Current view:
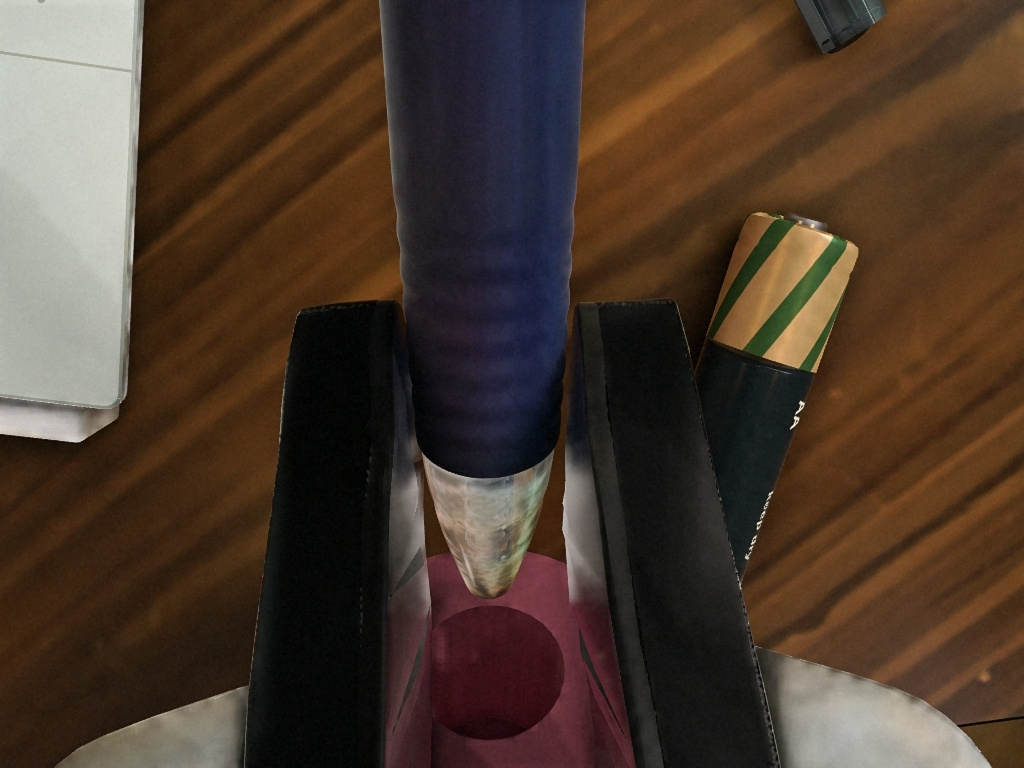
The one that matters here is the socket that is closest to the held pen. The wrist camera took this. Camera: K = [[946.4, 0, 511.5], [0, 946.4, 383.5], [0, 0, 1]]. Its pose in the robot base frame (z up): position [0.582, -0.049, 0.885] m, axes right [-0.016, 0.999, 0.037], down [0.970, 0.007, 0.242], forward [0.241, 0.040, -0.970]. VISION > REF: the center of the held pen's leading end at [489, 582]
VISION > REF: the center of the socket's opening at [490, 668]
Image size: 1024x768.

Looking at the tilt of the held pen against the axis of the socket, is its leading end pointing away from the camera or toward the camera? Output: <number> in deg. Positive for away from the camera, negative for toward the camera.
+4
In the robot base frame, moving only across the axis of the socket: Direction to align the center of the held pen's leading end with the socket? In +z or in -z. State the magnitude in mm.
+z, 6.4 mm
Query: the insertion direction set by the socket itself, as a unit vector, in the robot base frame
[0.92, 0.00, -0.39]
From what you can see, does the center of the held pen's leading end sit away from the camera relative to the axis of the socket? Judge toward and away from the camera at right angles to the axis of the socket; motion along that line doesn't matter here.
Yes
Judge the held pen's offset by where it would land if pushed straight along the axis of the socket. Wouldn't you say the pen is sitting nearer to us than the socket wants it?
No
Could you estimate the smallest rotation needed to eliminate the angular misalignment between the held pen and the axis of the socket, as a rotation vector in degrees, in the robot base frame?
[-1, -4, -1]
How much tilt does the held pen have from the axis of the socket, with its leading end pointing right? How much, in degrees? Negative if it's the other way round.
+1
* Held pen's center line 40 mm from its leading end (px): [484, 166]
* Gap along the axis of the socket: 2.6 mm
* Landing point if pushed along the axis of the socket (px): [489, 602]
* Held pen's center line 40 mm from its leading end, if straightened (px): [499, 145]
